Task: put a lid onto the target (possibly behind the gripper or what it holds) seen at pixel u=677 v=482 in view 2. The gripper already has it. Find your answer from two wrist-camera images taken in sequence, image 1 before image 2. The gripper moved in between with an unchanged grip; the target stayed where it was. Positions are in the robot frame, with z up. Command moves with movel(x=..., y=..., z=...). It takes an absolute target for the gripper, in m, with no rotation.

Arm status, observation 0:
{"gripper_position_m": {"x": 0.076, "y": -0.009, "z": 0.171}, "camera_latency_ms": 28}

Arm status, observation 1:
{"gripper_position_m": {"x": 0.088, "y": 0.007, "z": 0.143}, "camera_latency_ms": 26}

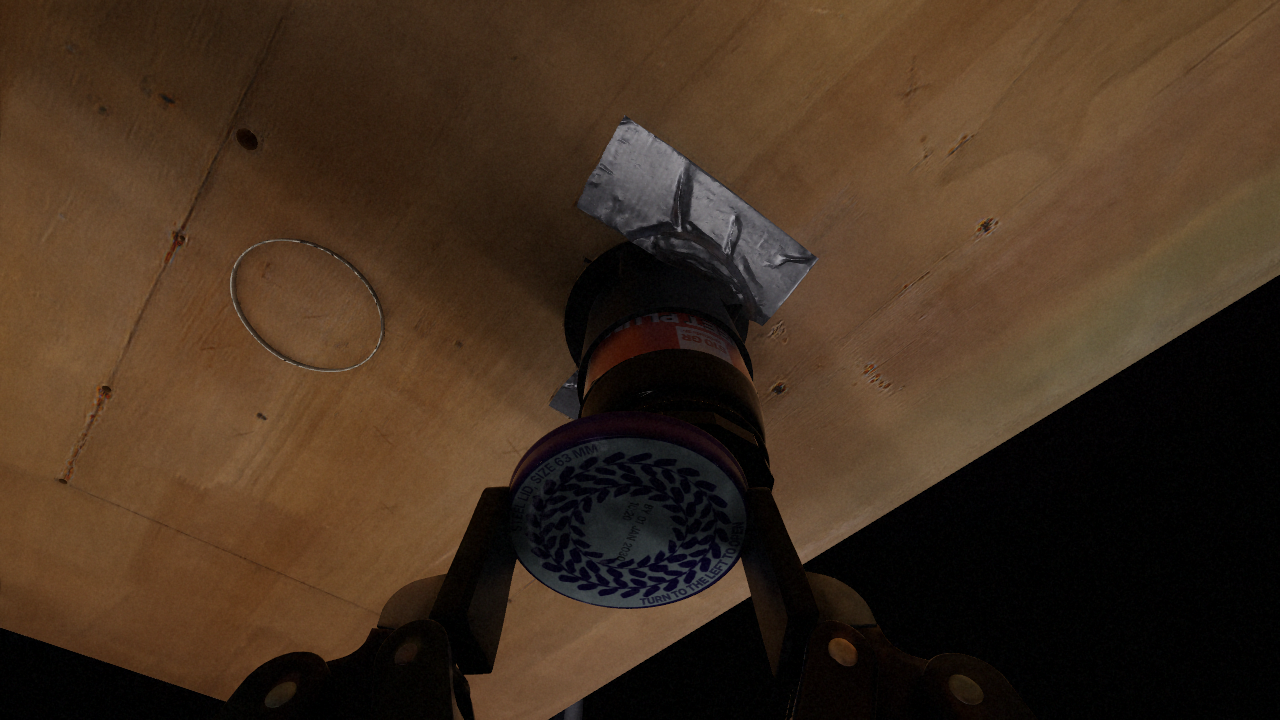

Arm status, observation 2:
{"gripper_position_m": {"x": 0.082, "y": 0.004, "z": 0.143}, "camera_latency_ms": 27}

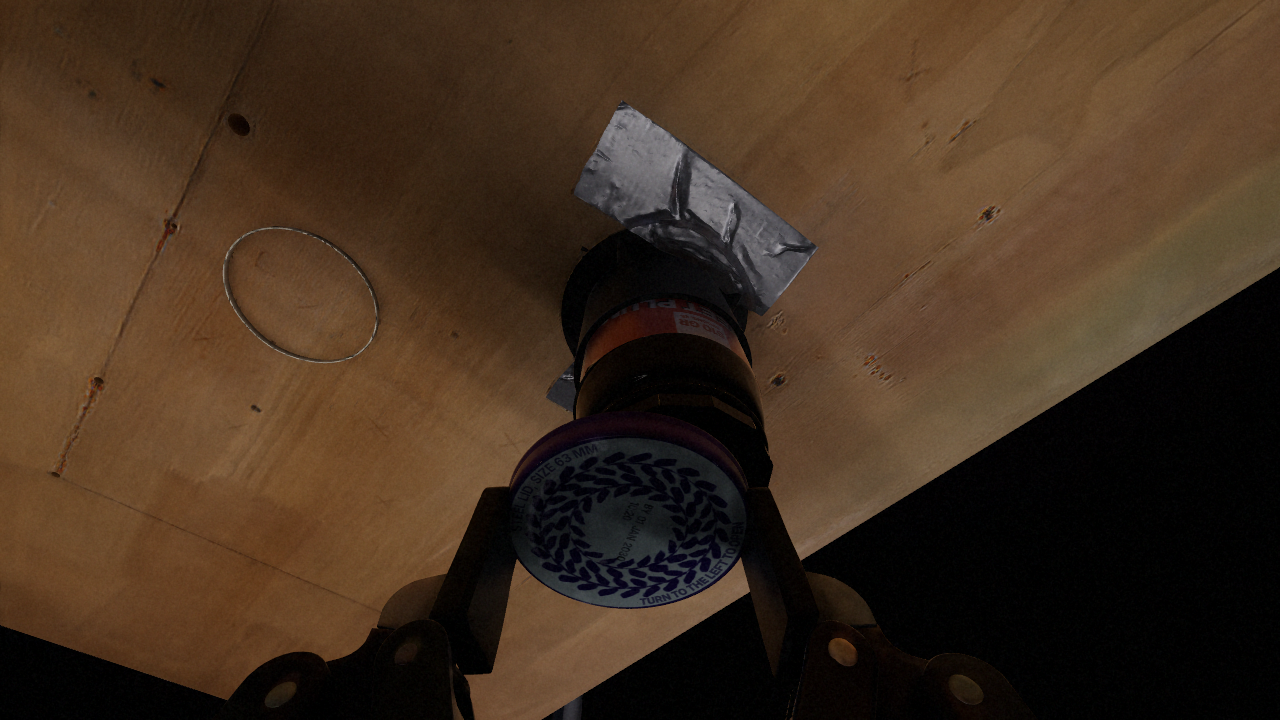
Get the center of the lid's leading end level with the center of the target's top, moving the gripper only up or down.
movel(x=0.082, y=0.004, z=0.129)
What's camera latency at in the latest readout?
27 ms
